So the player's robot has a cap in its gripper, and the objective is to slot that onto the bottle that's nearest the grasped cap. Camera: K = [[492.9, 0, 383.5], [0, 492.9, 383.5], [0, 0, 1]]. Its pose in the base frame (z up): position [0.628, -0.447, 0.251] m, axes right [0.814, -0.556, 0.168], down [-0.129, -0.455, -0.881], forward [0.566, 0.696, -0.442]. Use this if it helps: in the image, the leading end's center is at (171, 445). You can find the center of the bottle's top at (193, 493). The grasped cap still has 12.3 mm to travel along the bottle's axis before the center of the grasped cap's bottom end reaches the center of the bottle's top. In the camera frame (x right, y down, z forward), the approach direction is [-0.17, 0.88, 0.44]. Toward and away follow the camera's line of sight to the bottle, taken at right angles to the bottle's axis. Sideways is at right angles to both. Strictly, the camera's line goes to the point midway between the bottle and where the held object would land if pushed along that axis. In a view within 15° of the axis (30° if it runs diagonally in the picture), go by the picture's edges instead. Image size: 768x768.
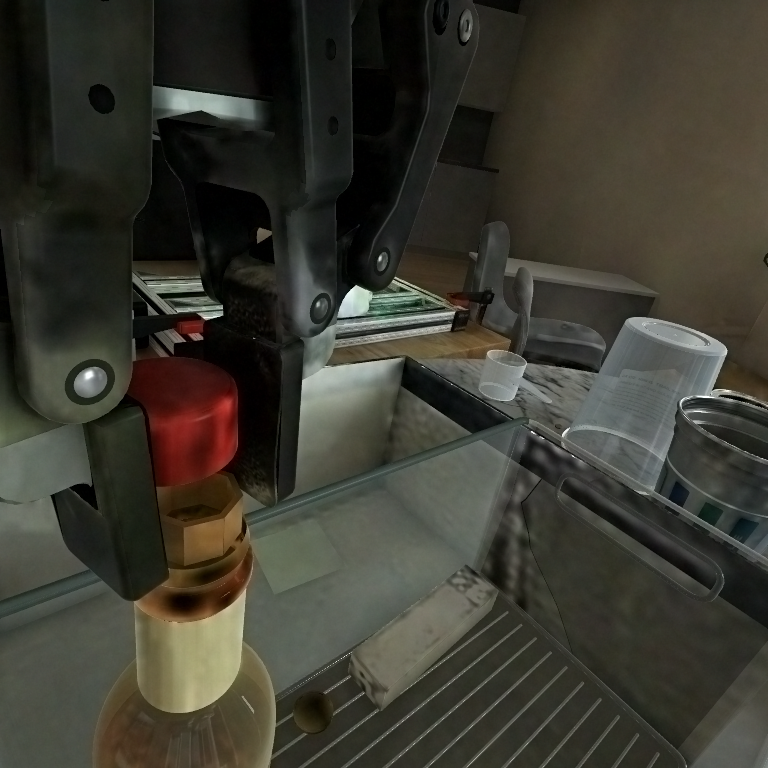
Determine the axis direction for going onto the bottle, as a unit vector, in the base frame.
[0.00, 0.00, -1.00]
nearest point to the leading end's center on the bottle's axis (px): (193, 444)
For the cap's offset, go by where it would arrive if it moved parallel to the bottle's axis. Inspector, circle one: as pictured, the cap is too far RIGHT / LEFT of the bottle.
Left
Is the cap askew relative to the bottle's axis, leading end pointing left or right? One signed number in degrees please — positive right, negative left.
2
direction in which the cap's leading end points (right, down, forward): [-0.14, 0.87, 0.47]
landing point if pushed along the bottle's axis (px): (173, 495)
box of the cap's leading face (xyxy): [99, 412, 237, 487]
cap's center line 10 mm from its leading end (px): (168, 401)
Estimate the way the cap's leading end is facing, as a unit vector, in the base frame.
[0.04, 0.00, -1.00]
